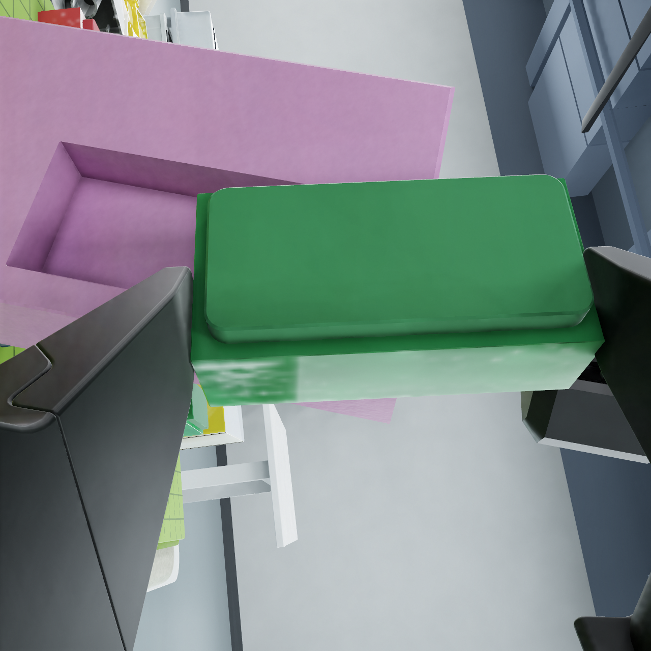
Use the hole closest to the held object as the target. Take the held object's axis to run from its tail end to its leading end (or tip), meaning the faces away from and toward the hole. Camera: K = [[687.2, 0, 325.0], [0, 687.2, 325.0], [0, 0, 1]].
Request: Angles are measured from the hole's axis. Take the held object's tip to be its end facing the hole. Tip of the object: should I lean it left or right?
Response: Right.

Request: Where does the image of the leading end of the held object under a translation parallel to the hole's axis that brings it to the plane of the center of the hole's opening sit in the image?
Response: (378, 342)

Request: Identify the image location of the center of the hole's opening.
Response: (171, 226)

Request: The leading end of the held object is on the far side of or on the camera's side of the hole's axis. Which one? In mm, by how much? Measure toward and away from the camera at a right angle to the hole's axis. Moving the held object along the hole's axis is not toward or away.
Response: camera's side, 37 mm

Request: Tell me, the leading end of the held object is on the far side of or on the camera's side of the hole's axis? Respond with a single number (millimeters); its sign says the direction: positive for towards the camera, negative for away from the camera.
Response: +37

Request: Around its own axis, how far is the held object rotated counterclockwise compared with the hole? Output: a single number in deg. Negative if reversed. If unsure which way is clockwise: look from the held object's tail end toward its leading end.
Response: +15

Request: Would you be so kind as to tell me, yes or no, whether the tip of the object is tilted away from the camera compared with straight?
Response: No

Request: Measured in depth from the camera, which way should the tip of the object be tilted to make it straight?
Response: Away from the camera

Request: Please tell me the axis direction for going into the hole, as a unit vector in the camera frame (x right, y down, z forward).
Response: [0.02, 0.38, 0.93]

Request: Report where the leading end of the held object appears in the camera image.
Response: (382, 318)

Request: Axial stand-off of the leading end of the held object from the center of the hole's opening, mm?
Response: 13 mm

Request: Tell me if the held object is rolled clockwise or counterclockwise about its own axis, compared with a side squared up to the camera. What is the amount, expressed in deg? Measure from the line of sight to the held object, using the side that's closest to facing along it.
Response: counterclockwise, 13 degrees
